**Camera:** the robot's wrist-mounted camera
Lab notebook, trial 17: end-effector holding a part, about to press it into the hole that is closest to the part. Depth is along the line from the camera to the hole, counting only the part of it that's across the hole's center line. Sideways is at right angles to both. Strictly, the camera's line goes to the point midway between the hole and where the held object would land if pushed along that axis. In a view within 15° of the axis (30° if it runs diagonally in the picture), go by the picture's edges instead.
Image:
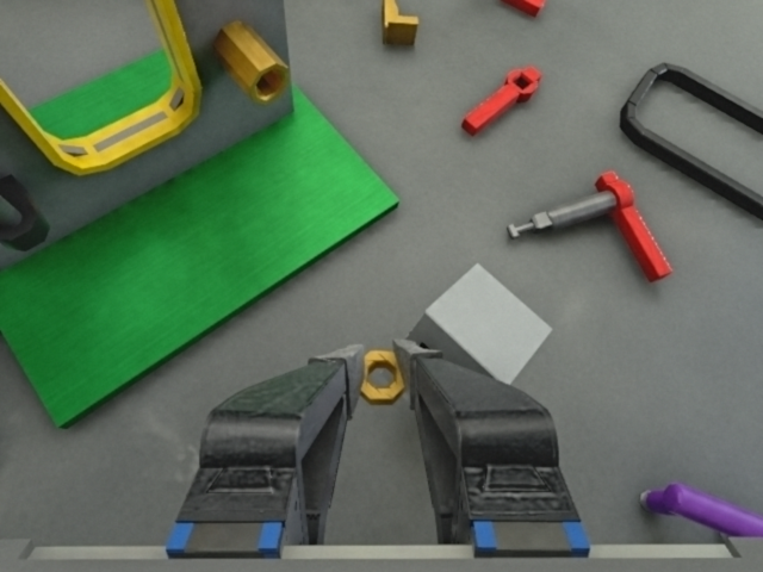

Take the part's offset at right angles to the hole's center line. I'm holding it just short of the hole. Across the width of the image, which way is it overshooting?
To the left.
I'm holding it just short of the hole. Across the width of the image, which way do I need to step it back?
To the right.
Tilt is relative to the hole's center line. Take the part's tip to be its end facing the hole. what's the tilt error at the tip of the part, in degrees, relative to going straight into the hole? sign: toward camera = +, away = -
+13°
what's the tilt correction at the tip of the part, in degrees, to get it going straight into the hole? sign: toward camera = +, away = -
-13°
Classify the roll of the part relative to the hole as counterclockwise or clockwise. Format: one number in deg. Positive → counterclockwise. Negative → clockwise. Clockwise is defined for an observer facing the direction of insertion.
12
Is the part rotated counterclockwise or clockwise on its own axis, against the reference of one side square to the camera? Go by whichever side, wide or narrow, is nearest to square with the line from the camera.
Counterclockwise
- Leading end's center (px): (398, 360)
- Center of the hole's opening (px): (437, 364)
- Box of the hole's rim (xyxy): [414, 340, 461, 387]
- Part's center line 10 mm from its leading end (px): (379, 379)
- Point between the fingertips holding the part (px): (380, 356)
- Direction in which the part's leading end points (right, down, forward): [0.70, -0.60, 0.39]
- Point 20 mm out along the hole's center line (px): (403, 399)
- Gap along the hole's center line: 10 mm
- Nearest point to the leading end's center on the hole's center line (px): (420, 381)
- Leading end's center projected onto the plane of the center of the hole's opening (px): (416, 343)
